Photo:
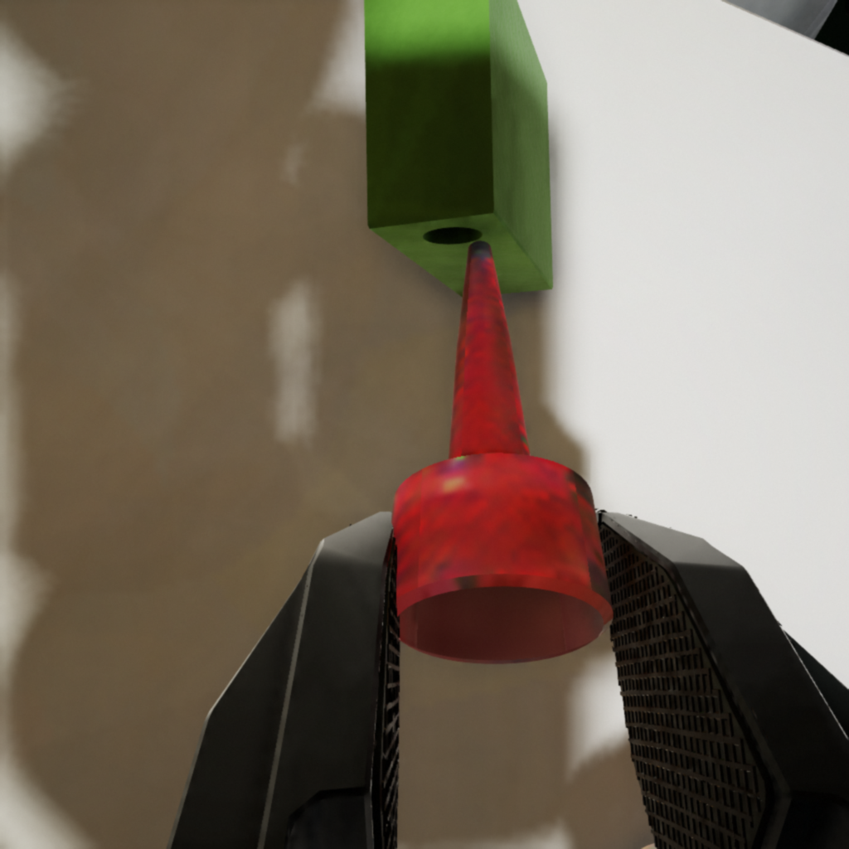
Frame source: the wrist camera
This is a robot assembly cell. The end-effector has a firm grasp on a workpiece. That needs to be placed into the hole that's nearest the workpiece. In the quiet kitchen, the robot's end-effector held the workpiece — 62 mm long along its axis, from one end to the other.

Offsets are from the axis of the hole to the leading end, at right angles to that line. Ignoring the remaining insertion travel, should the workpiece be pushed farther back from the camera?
Yes.

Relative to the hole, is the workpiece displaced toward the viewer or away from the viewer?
Toward the viewer

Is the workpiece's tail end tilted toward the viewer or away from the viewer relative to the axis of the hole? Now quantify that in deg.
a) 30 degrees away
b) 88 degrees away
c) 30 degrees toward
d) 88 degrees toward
c

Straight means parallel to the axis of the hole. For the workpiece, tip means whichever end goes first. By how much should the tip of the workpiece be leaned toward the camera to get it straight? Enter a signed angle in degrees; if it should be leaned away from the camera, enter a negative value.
30°

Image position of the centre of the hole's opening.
[452, 236]

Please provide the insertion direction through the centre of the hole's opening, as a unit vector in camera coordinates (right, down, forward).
[-0.02, -1.00, 0.06]

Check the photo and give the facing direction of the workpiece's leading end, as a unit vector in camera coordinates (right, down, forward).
[0.00, -0.84, 0.54]

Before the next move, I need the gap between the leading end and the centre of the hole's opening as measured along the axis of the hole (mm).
2.8 mm

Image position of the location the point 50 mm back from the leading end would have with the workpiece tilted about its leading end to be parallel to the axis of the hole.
[487, 567]

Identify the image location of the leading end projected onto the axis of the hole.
[453, 253]

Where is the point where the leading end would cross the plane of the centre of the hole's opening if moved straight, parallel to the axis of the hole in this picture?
[479, 231]

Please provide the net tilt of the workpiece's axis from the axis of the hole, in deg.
30 degrees
